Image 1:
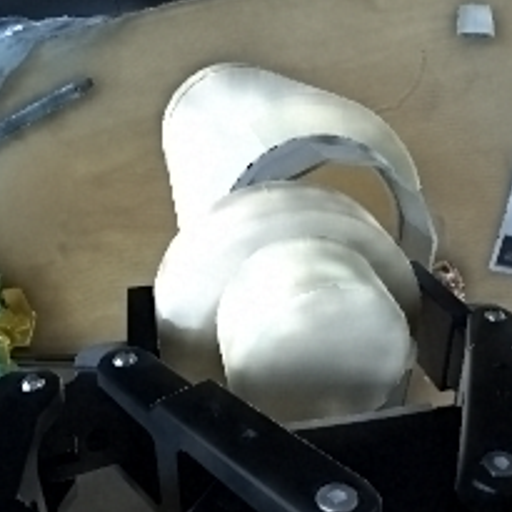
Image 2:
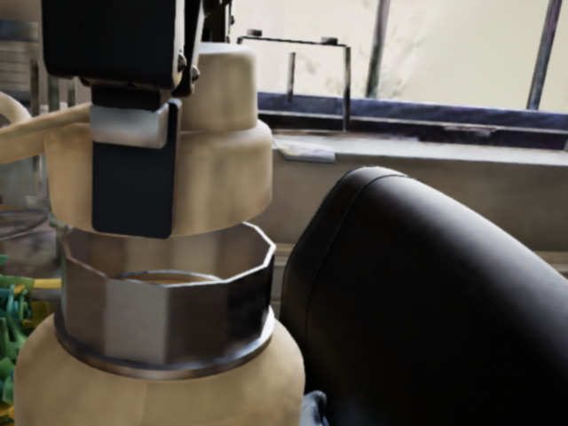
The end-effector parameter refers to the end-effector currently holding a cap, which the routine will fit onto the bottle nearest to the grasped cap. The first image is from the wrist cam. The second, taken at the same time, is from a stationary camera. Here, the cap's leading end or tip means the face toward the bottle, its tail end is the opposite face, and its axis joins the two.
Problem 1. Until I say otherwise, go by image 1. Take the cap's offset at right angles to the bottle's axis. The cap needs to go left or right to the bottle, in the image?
Right

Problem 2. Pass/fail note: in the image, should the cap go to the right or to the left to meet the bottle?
To the right

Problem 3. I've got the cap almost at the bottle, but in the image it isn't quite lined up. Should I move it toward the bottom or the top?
top

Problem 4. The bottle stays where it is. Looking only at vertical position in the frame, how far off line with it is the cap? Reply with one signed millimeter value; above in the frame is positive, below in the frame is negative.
-7.5 mm

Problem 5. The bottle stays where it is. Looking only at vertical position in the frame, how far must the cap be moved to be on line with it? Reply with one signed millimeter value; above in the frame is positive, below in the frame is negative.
+7.5 mm

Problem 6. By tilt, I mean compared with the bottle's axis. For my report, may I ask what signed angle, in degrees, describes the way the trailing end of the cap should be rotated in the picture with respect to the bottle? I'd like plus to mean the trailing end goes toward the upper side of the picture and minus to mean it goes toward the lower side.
+5.2°

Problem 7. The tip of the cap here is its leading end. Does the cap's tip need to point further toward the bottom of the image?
Yes
